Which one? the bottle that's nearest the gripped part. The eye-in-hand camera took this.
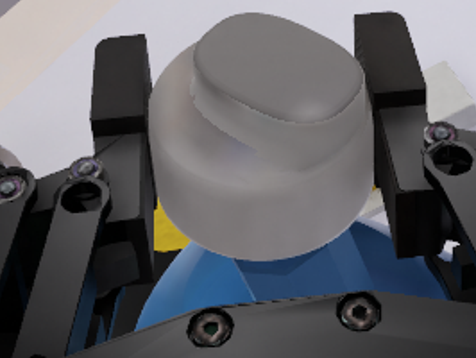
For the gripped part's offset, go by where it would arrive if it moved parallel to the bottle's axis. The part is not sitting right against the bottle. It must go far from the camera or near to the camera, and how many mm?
Near to the camera, by 6.1 mm.
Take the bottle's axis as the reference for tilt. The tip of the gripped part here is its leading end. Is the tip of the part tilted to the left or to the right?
The tip is tilted to the left.
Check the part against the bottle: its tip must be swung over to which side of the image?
Right
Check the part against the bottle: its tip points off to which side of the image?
Left
